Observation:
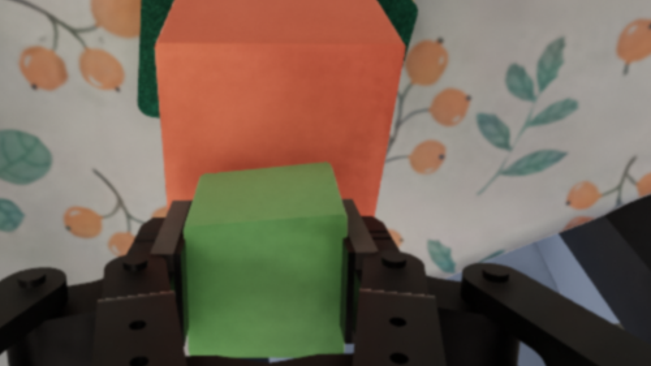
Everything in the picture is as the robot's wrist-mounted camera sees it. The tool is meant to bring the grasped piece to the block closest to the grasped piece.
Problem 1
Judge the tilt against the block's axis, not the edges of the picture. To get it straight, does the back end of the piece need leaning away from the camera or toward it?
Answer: Away from the camera

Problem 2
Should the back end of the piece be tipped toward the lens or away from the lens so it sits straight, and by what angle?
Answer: Away from the lens, 16°

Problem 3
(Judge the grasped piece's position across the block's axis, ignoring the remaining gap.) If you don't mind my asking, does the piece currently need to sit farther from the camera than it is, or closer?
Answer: closer

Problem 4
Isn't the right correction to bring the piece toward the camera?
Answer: Yes

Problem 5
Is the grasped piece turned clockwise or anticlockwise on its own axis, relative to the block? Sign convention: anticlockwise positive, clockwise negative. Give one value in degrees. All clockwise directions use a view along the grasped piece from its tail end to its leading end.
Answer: 1
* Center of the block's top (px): (276, 153)
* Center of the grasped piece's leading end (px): (265, 223)
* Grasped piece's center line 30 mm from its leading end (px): (267, 271)
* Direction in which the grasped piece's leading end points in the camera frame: [-0.03, -0.26, 0.97]
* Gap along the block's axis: 16.1 mm
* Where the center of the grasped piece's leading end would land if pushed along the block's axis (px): (265, 191)
